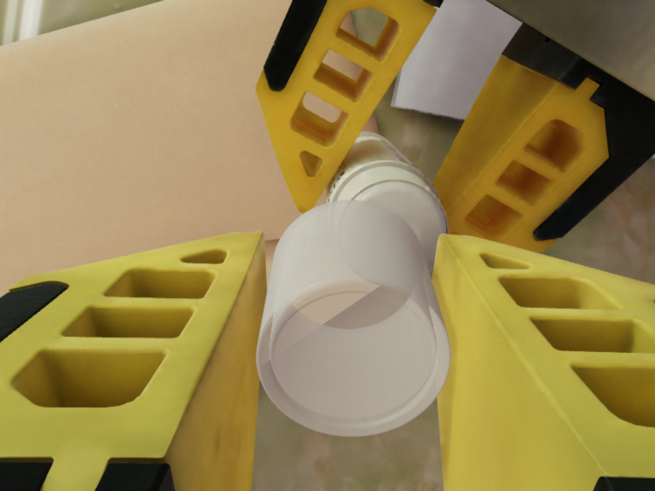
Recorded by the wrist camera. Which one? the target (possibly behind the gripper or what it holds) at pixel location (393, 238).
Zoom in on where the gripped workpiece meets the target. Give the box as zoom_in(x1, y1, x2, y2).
zoom_in(130, 80, 520, 470)
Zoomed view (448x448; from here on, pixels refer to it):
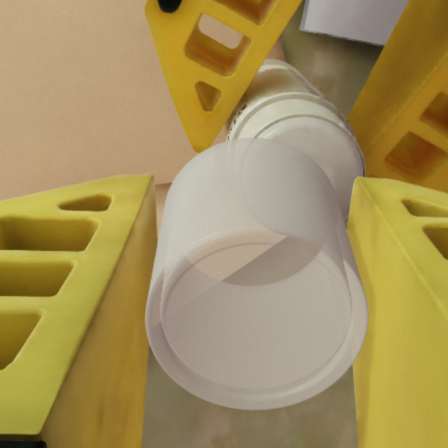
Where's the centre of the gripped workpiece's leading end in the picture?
[251, 217]
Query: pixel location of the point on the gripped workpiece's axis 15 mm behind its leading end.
[254, 273]
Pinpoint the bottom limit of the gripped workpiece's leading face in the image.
[250, 291]
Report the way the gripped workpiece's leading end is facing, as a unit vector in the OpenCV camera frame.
[0.00, -0.44, 0.90]
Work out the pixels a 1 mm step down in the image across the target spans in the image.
5.7
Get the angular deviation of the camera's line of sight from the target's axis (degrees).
15
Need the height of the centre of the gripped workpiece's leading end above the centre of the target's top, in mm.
19
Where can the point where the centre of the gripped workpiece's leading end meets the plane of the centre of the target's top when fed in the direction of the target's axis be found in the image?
[247, 185]
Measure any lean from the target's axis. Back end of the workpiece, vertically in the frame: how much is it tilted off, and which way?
11°, down
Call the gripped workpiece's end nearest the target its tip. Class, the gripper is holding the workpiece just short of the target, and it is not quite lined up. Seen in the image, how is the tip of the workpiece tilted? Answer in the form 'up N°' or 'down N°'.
up 11°
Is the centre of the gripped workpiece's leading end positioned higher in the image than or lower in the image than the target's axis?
lower
